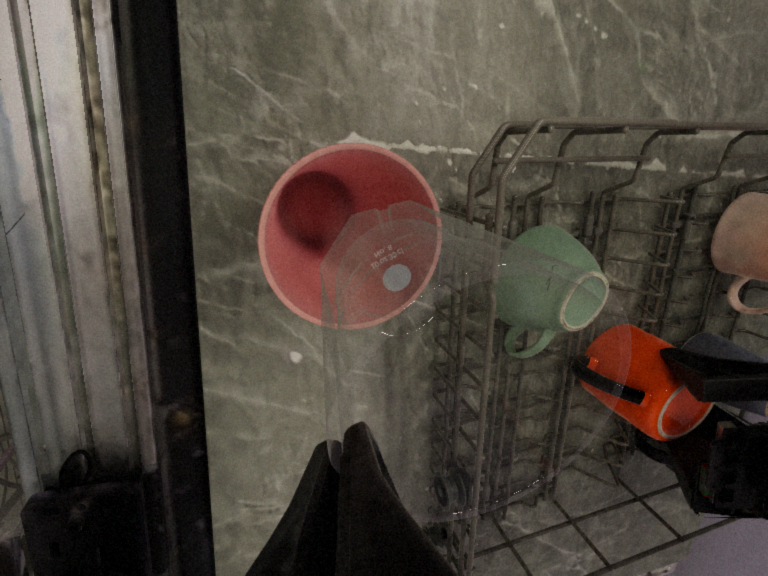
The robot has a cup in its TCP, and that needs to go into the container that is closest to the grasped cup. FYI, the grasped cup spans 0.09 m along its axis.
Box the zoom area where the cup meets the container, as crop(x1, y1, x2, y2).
crop(120, 70, 550, 500)
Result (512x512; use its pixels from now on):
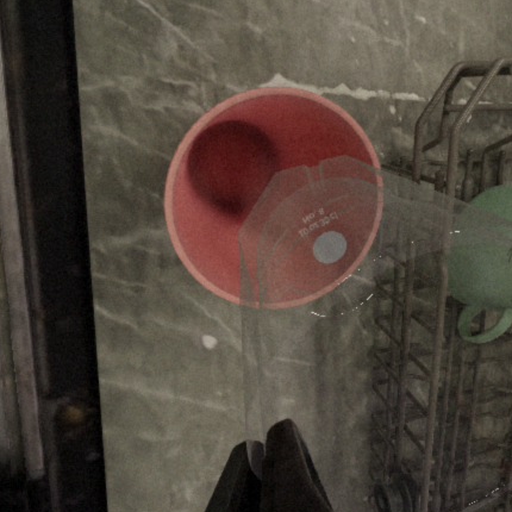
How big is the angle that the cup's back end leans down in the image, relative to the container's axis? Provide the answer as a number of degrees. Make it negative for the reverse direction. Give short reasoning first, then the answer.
Leading end at x=325, y=240
50 mm back along its center line: x=373, y=310
If it were straight, that would be at x=383, y=287
The difference has a component of 22.5 px down in the image
At about 3.25 px/mm, that's 22.5 / 3.25 = 6.9 mm
Its back end leans asin(6.9 / 50) = 8° that way, so its leading end points up in the image
Answer: +8
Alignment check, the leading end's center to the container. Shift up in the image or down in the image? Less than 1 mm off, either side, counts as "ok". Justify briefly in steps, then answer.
Leading end at x=325, y=240, container at x=281, y=206
Gap along the axis ≈ 15.3 mm
Pushed straight in, it lands at x=312, y=230
Its miss has a component of 26.9 px down in the image
Scale that way ≈ 2.45 px/mm
Offset = 26.9 / 2.45 = 11.0 mm
Answer: Up
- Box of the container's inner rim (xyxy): [172, 95, 377, 303]
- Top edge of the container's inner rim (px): x=279, y=94
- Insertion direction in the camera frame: [-0.31, -0.30, 0.90]
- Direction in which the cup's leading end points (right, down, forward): [-0.26, -0.43, 0.86]
